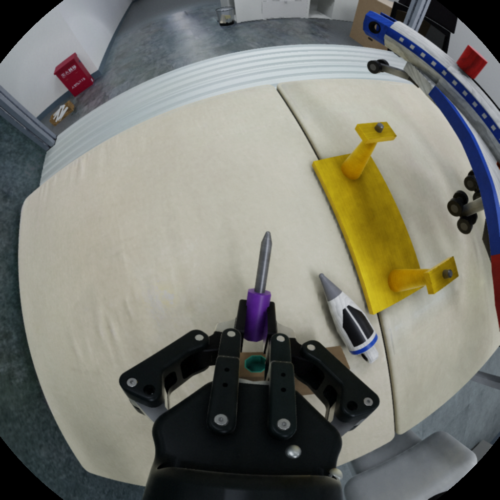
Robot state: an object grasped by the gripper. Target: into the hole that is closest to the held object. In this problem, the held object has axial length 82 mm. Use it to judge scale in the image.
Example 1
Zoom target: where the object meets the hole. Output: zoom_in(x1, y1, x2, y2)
zoom_in(190, 220, 350, 380)
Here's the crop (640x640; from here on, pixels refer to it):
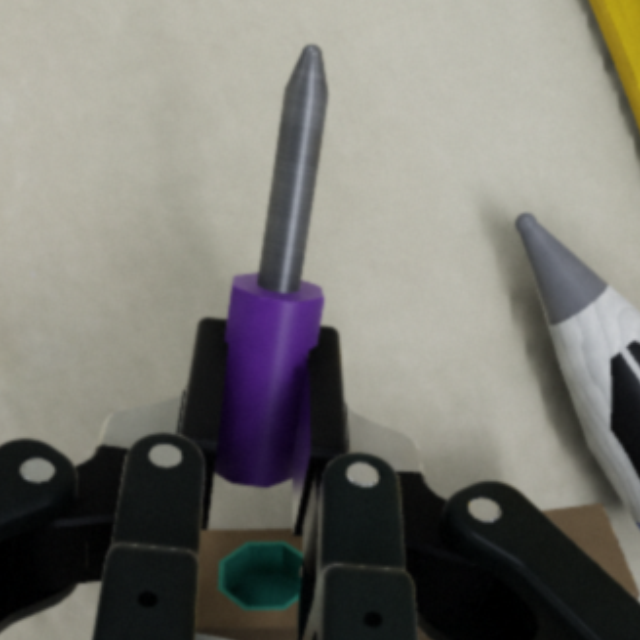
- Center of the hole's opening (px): (265, 574)
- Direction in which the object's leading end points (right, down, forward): [-0.13, 0.99, 0.09]
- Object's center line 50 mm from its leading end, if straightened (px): (237, 243)
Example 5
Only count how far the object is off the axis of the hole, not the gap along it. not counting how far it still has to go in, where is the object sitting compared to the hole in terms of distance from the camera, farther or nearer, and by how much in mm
farther, 2.9 mm
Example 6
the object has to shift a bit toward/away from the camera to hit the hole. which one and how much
toward, 2.9 mm
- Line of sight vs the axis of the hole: 41 degrees
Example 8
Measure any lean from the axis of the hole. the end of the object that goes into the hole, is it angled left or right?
left
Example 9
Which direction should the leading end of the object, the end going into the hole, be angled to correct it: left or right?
right
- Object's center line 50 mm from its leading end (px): (287, 222)
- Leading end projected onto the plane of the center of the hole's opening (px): (255, 565)
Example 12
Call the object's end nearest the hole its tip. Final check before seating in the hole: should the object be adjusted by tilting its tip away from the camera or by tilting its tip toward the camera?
It should be adjusted by tilting its tip 14° away from the camera.
